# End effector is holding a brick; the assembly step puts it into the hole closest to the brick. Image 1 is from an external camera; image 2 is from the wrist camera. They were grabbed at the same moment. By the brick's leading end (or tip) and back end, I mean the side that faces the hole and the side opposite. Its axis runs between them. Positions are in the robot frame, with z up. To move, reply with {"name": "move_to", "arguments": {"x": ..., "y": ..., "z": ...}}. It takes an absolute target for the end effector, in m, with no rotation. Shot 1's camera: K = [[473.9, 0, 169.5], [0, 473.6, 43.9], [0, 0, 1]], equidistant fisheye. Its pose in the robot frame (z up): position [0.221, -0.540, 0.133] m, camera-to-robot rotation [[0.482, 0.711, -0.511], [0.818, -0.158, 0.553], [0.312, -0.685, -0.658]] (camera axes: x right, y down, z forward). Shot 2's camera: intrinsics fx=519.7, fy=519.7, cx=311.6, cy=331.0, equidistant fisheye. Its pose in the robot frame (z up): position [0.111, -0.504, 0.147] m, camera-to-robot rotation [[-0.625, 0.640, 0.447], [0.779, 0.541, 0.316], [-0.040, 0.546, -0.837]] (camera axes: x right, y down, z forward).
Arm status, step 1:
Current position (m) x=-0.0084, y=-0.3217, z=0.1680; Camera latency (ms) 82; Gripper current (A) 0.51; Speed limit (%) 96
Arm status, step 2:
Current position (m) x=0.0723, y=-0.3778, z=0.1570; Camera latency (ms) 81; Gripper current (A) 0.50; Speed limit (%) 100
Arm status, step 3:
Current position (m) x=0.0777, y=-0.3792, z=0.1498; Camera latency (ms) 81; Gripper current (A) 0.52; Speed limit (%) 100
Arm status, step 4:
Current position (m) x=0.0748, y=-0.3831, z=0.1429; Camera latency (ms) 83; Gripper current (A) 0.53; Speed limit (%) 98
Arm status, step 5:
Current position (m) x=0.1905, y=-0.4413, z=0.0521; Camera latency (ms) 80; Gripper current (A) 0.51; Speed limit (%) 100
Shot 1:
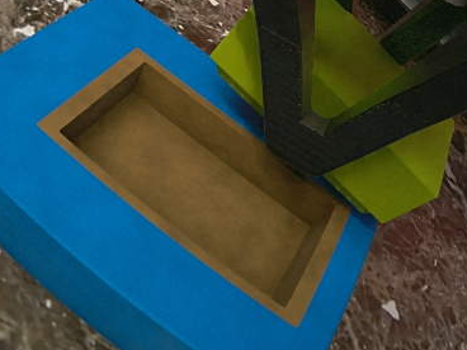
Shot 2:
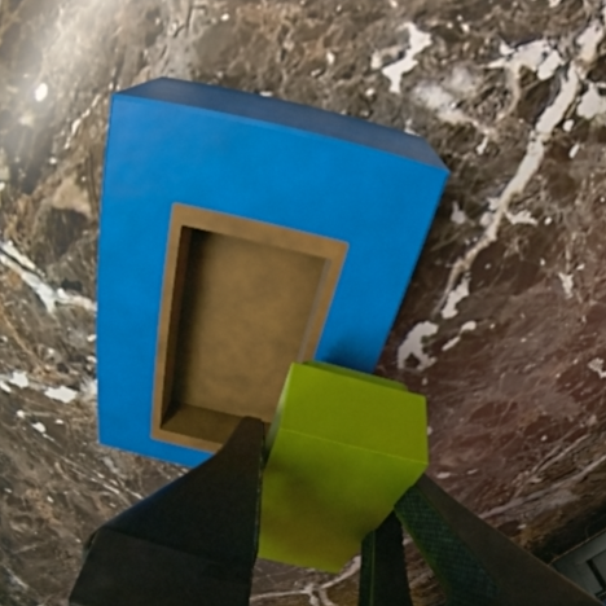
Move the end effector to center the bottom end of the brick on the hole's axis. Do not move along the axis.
{"name": "move_to", "arguments": {"x": 0.1904, "y": -0.4733, "z": 0.0521}}
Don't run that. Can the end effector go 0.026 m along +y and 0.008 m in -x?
{"name": "move_to", "arguments": {"x": 0.1825, "y": -0.4153, "z": 0.0521}}
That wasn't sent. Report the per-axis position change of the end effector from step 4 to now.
x=0.1157, y=-0.0582, z=-0.0908
